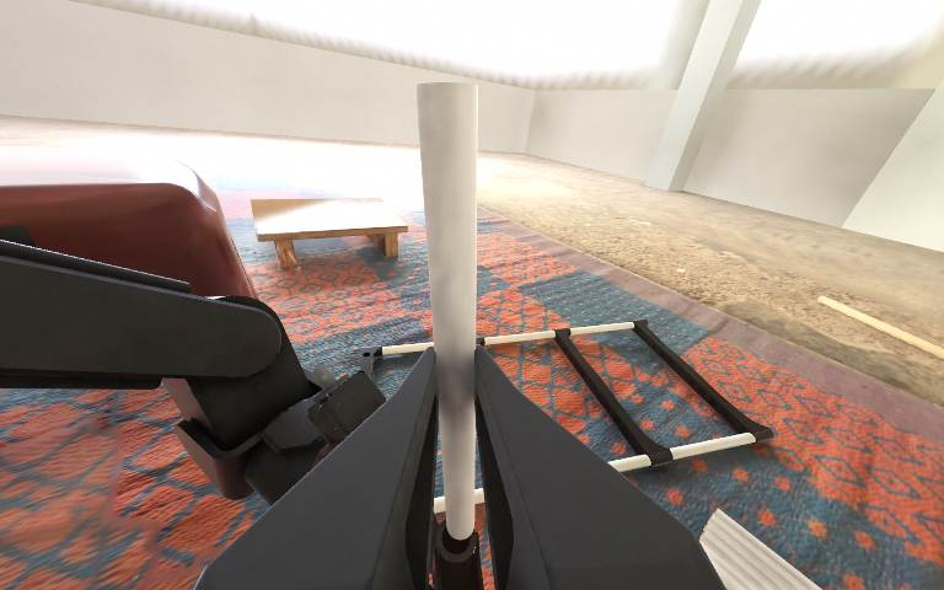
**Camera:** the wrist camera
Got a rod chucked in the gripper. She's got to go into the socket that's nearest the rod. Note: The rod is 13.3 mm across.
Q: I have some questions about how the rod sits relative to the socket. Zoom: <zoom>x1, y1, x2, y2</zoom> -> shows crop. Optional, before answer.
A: <zoom>400, 430, 540, 570</zoom>
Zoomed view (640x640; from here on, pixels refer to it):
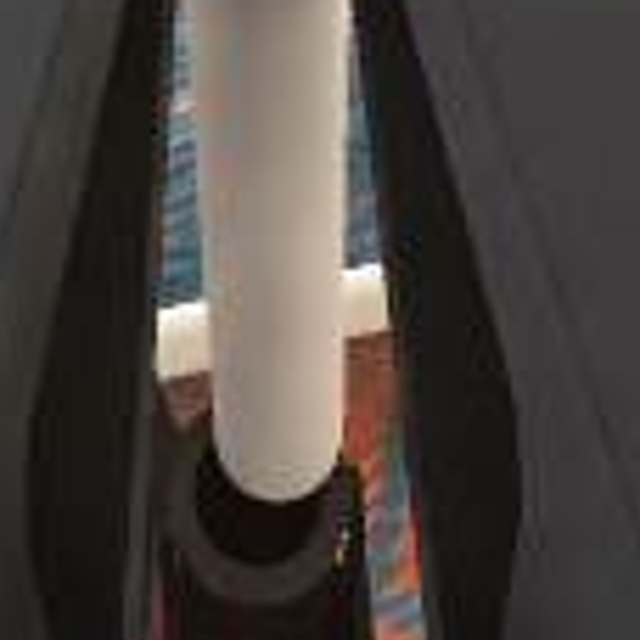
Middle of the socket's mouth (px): (258, 489)
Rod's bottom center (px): (279, 428)
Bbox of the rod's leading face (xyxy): [216, 360, 342, 500]
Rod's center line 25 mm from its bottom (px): (275, 290)
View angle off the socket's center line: 24.0 deg
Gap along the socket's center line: 3.0 mm
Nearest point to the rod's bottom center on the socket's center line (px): (261, 474)
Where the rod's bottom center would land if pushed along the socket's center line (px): (276, 442)
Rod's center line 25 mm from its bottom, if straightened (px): (303, 293)
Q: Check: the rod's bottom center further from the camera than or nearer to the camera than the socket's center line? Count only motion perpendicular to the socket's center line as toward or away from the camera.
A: Further
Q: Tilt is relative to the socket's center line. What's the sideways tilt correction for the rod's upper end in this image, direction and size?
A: Right, 6.3°
